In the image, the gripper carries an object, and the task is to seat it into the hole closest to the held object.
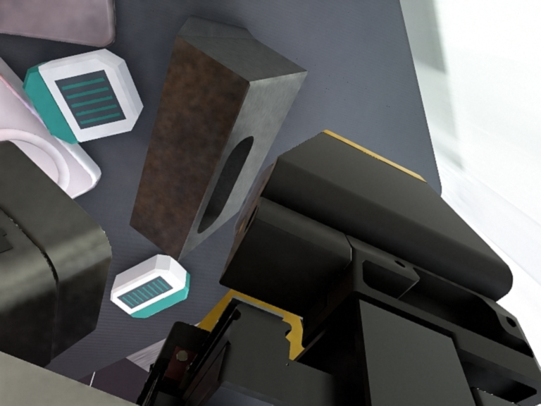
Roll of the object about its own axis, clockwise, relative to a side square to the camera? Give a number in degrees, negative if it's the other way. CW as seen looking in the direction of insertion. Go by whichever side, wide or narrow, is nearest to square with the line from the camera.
-35.9
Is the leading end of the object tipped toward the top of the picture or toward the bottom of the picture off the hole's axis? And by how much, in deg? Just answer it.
up, 1.4°
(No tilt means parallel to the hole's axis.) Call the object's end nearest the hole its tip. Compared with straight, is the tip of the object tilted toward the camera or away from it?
The tip is tilted 1.5° away from the camera.
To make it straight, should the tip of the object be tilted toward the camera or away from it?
The tip should be tilted 1.5° toward the camera.
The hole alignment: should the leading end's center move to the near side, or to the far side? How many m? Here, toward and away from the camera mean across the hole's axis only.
near side, 0.002 m
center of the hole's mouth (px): (224, 188)
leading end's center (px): (250, 197)
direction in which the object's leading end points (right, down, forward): [-0.80, -0.58, 0.17]
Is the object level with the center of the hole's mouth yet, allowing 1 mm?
no
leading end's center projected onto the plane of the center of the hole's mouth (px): (229, 182)
